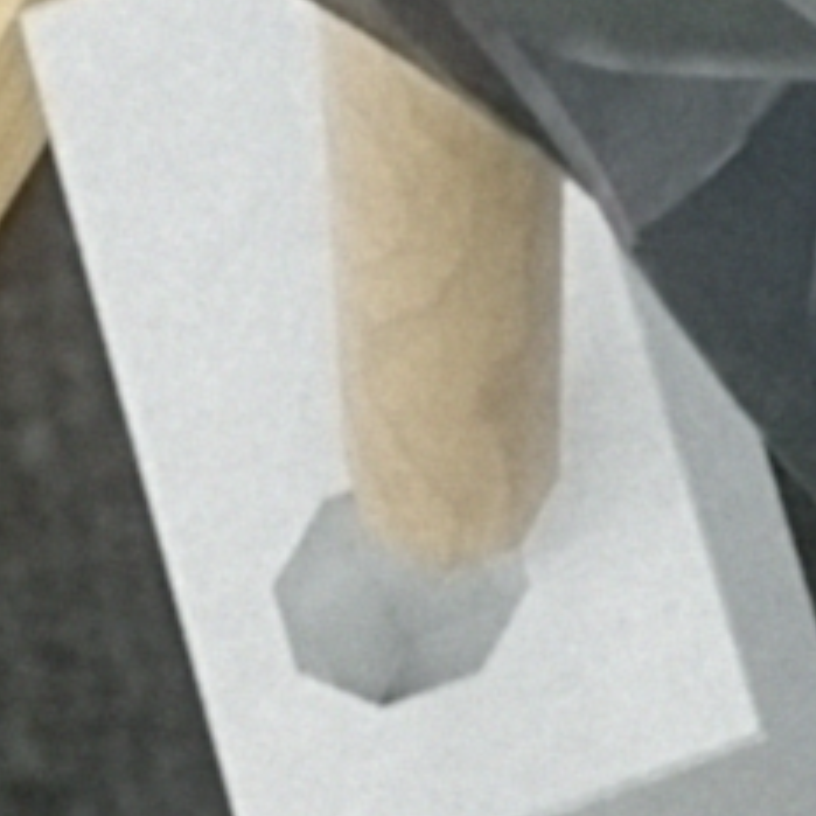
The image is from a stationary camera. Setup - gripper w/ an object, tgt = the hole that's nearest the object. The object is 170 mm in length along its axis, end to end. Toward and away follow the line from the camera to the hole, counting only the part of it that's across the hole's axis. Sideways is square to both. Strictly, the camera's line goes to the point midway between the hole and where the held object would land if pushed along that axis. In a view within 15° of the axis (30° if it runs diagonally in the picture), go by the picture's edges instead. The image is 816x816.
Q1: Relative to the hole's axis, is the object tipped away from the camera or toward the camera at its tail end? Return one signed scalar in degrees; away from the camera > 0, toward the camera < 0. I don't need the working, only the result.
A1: -21
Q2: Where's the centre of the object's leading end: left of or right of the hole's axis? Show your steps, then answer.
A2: Leading end at [451, 468], hole at [400, 585]
Gap along the axis ≈ 8.1 mm
Pushed straight in, it lands at [496, 539]
Its miss has a component of 105.6 px right
Scale that way ≈ 19.89 px/mm
Offset = 105.6 / 19.89 = 5.3 mm
=> Right
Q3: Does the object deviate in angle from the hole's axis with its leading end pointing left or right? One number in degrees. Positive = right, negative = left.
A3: -7
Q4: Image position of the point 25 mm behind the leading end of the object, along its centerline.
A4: [448, 351]
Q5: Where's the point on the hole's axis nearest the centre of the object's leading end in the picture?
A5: [354, 515]
